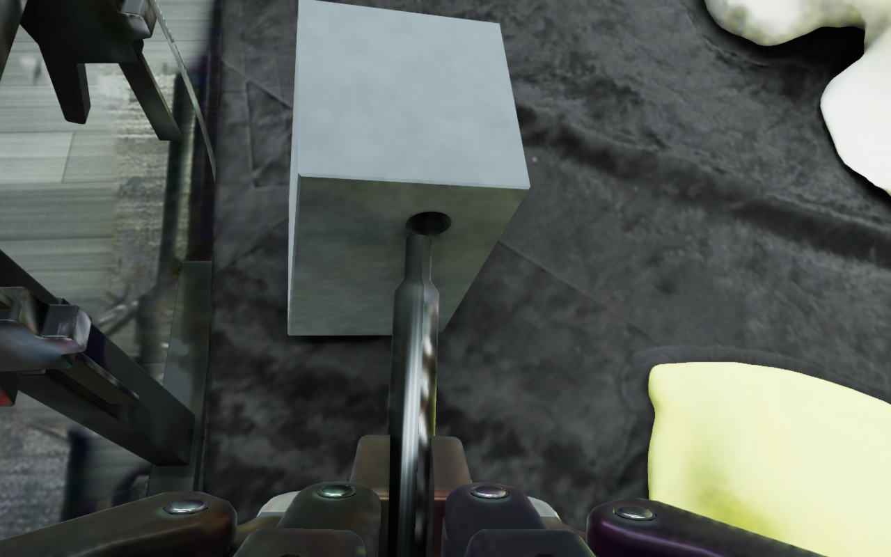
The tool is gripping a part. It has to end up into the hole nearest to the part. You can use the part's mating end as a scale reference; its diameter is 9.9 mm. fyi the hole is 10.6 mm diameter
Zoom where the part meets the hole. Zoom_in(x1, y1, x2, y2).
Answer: zoom_in(300, 140, 530, 370)
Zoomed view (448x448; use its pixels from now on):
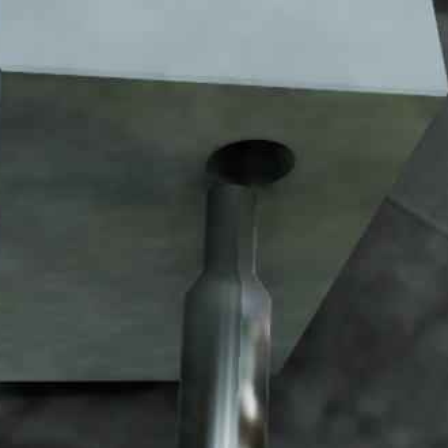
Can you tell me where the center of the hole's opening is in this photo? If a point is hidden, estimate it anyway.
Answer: (250, 164)
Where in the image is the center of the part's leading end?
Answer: (231, 194)
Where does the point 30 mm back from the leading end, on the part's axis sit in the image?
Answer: (221, 445)
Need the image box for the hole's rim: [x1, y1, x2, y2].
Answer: [205, 139, 295, 187]
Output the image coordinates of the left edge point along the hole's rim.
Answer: (205, 168)
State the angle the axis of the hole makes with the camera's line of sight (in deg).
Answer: 59°
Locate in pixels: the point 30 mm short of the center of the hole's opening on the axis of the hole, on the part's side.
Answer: (275, 404)
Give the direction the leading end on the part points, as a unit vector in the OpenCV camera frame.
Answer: [0.02, -0.94, 0.33]
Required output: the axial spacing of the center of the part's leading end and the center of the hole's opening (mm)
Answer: 2.2 mm
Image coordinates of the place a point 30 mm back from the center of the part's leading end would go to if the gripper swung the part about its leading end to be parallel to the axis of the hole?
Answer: (254, 435)
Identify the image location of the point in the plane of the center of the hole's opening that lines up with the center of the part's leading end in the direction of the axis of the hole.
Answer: (230, 178)
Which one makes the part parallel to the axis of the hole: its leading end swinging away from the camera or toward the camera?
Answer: away
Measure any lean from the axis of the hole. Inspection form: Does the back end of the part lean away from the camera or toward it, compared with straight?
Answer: The back end leans 7° away from the camera.
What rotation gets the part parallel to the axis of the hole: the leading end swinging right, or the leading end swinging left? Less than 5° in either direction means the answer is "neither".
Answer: left
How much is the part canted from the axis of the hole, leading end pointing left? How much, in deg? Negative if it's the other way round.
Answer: -7
